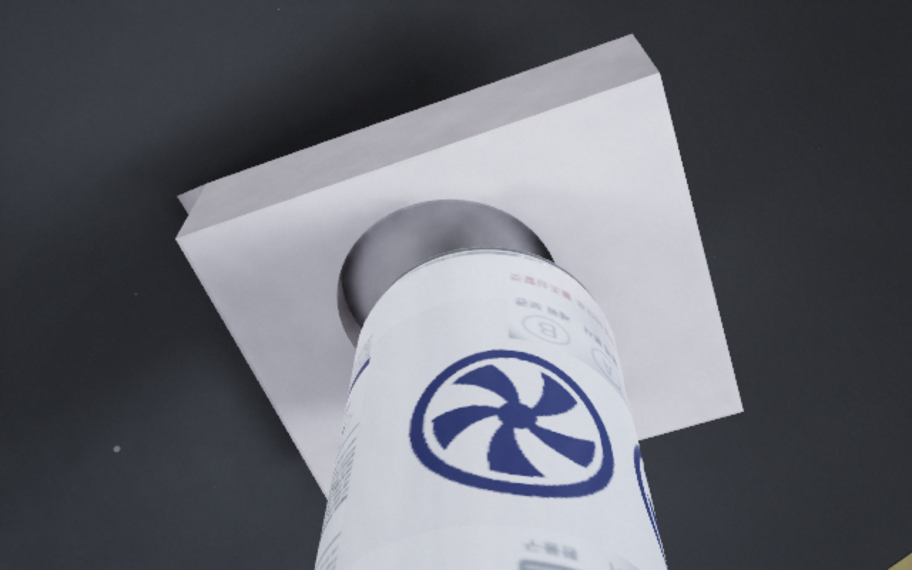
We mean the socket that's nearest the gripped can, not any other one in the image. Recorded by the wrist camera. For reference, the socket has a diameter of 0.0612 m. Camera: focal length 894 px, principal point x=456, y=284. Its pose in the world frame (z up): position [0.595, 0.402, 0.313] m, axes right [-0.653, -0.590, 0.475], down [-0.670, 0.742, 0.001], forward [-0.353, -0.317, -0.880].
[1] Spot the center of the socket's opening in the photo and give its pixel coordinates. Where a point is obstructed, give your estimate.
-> x=449, y=301

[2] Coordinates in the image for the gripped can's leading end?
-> x=485, y=352

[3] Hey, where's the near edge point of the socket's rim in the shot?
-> x=444, y=199

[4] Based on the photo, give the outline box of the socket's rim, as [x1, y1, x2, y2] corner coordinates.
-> [337, 199, 561, 391]

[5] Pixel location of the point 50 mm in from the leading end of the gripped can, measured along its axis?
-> x=488, y=507

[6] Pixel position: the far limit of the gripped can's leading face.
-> x=488, y=445

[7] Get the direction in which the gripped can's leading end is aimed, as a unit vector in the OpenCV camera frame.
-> [0.02, -0.52, 0.85]

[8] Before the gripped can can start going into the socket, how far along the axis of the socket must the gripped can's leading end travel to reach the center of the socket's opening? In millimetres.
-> 33.5 mm

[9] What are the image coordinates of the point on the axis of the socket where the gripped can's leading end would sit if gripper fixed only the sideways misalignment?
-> x=449, y=373

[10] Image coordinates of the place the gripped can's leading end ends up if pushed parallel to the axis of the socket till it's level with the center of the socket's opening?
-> x=480, y=282

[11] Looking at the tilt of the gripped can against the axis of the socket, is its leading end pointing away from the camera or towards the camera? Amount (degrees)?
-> towards, 1°

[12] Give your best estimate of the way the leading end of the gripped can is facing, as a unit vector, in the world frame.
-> [0.04, -0.67, -0.74]

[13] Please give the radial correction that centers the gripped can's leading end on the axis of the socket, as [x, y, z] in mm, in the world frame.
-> [1.0, 8.0, -6.7]

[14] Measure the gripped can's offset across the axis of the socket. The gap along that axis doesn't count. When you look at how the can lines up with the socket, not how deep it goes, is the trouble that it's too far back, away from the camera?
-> No

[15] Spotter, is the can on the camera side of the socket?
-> Yes

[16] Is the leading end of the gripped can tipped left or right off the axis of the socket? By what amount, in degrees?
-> right, 2°

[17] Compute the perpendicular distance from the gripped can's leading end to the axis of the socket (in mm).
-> 10.5 mm
